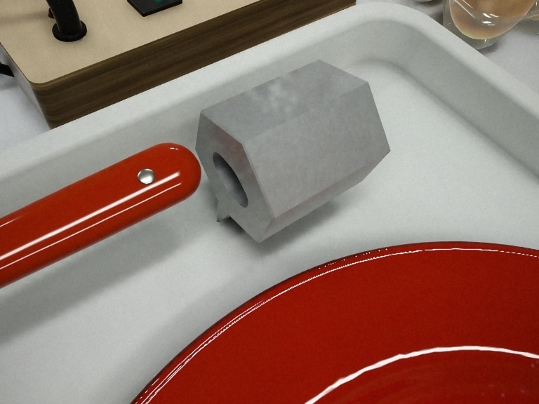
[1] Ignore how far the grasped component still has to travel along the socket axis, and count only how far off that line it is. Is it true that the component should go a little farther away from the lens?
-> Yes
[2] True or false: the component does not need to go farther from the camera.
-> False
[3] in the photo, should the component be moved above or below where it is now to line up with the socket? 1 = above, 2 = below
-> 2
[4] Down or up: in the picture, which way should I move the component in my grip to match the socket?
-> down
